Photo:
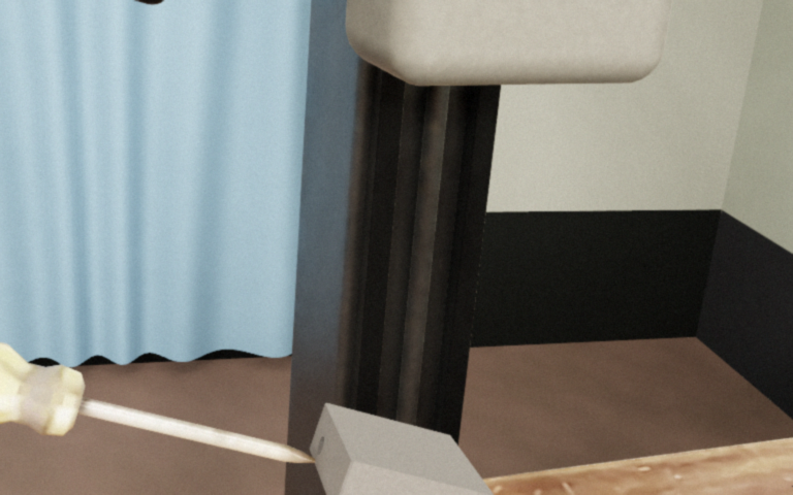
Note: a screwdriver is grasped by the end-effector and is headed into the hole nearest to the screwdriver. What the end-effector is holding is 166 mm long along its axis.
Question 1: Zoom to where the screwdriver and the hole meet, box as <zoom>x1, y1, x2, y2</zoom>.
<zoom>210, 365, 340, 495</zoom>
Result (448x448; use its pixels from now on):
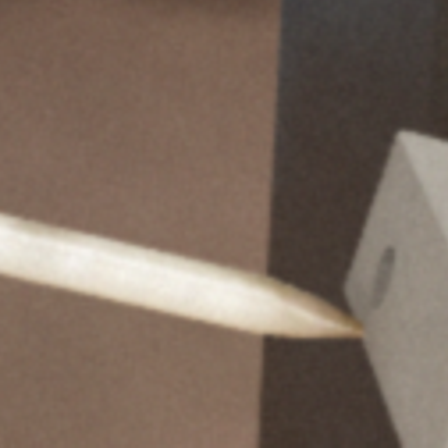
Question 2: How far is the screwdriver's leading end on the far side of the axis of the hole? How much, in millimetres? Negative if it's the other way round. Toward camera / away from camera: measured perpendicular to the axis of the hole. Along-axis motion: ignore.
-1
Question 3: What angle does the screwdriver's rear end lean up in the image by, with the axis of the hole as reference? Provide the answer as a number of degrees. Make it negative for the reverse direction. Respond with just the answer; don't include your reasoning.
-1
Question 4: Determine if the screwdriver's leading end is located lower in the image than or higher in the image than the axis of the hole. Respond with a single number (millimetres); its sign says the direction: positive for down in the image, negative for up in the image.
+5
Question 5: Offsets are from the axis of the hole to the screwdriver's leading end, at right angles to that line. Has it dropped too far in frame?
Yes
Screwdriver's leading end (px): (362, 328)
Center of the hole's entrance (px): (383, 277)
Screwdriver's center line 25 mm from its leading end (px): (82, 262)
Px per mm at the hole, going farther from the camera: 2.9
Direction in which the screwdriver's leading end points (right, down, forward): [0.93, 0.27, 0.26]
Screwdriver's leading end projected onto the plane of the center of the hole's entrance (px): (371, 330)
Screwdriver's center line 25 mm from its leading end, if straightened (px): (83, 260)
